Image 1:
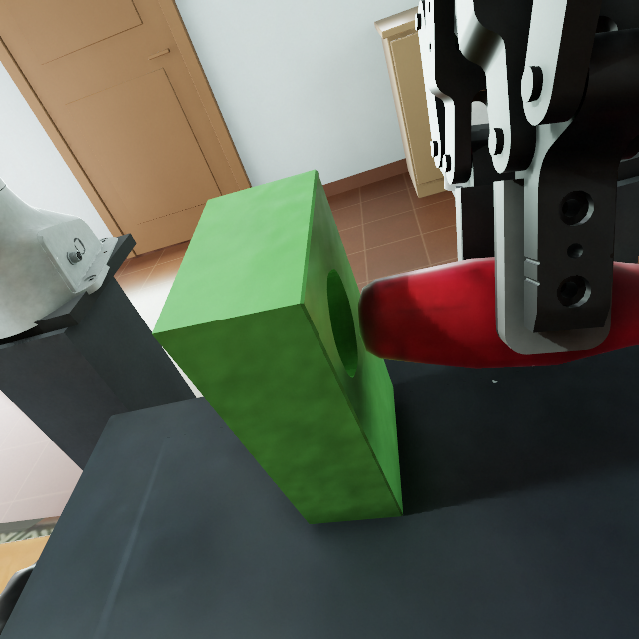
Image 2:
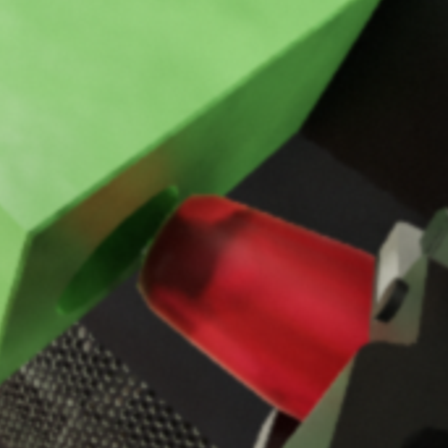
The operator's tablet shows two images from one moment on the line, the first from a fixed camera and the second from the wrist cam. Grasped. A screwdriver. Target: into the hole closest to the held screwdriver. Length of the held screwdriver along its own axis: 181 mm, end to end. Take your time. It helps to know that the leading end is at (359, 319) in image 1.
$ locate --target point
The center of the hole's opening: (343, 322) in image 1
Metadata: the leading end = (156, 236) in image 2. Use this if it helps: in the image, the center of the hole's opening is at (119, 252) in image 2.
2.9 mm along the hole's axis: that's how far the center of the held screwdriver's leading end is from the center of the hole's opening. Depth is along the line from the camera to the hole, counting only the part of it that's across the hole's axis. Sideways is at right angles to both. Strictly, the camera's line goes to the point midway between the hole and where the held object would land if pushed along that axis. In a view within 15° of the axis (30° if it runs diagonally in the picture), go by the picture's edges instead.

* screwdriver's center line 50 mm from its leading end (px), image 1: (553, 308)
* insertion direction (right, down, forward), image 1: [-0.95, 0.19, 0.25]
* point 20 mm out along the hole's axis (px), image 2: (211, 336)
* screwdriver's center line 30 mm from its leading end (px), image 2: (319, 330)
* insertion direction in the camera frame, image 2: [-0.74, -0.62, 0.27]
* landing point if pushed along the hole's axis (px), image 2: (143, 224)
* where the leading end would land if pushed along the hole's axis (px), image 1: (348, 321)
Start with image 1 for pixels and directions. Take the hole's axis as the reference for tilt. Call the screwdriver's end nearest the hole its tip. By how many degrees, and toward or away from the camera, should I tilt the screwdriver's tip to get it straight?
10.5 degrees, away from the camera.
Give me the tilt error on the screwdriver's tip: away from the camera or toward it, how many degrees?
Toward the camera, 10.5°
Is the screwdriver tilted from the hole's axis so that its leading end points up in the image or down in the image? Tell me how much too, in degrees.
up, 7.7°
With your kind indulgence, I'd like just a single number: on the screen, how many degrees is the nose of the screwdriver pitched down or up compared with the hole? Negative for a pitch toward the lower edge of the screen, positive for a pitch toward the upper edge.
+7.7°
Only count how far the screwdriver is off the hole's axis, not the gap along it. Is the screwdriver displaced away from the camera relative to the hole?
Yes
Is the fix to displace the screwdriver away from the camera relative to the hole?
No
